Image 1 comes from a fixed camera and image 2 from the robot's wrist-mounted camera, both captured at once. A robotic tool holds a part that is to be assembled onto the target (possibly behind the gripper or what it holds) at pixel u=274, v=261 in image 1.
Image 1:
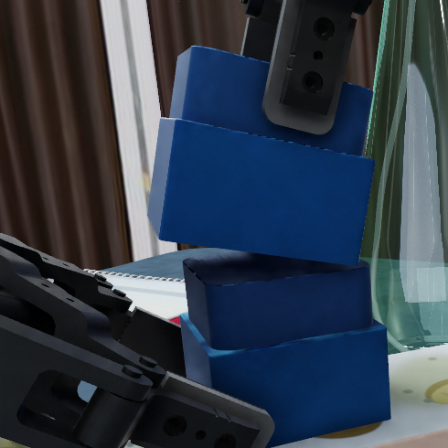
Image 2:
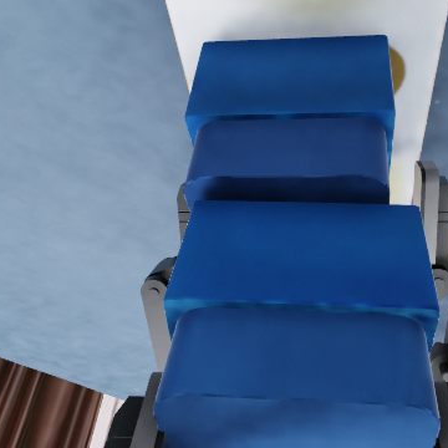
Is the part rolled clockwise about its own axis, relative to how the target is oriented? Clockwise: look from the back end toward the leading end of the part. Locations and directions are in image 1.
Yes
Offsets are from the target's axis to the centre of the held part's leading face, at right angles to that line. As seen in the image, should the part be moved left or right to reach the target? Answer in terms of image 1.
Right
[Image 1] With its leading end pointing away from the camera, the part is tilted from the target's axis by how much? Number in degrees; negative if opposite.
-2
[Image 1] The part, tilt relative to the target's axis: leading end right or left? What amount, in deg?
13° left
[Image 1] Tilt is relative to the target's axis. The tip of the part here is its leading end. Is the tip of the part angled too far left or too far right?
Too far left
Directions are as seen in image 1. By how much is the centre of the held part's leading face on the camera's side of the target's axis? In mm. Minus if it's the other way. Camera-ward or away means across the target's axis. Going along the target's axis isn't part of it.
6
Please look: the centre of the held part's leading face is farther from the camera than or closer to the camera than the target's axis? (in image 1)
Closer
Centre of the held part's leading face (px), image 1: (248, 239)
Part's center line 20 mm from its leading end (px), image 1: (256, 184)
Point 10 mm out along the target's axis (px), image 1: (271, 235)
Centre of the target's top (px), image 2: (290, 238)
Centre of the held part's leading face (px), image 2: (304, 282)
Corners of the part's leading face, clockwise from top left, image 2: (192, 198), (421, 205), (396, 349), (214, 342)
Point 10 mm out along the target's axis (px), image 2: (289, 265)
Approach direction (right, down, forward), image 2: [0.06, -0.78, 0.62]
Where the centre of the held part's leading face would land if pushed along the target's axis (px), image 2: (306, 255)
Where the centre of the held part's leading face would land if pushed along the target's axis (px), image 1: (250, 266)
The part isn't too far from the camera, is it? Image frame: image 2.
Yes, it is.
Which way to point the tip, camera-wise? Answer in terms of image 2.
Toward the camera.
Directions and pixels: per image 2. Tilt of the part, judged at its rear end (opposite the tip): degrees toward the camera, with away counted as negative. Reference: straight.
13°
